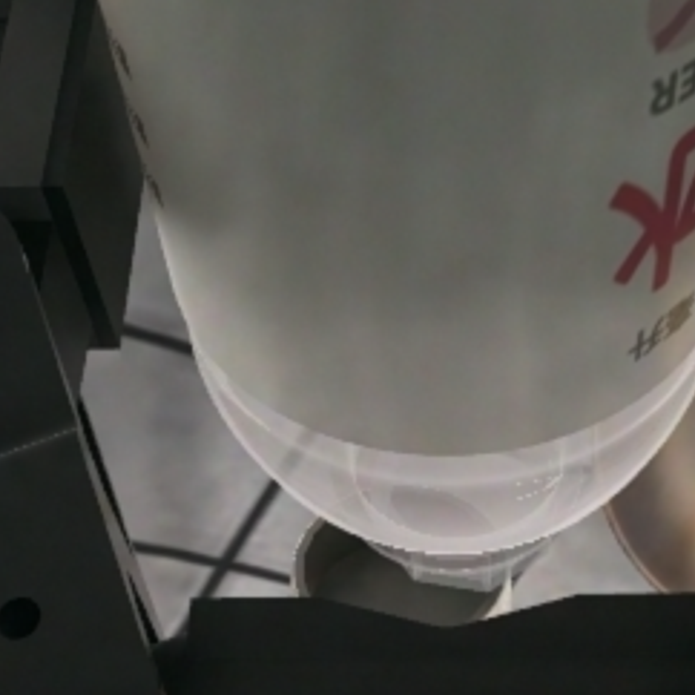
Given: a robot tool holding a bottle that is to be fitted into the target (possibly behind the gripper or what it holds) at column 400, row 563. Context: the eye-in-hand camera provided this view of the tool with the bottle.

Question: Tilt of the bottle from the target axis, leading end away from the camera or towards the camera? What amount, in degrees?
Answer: away, 13 degrees

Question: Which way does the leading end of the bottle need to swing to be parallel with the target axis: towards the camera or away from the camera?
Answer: towards

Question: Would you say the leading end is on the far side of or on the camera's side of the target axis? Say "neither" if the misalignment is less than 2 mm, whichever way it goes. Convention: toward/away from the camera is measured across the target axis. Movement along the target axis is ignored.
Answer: neither

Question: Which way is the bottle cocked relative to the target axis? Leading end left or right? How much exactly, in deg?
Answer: right, 1 degree

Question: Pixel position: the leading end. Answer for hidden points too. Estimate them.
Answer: (466, 507)

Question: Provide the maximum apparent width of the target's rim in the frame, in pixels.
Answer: 192 px

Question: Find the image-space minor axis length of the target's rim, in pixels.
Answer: 148 px

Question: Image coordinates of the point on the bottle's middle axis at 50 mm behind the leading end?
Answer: (461, 262)

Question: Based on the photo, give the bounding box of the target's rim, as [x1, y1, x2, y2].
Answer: [304, 492, 496, 641]

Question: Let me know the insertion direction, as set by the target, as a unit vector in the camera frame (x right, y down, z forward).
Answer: [0.02, 0.78, 0.62]

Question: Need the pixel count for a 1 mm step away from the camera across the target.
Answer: 5.8

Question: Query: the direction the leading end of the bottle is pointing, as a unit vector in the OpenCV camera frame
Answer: [0.03, 0.63, 0.78]

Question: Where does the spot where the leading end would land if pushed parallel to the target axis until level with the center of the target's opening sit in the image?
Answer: (467, 564)
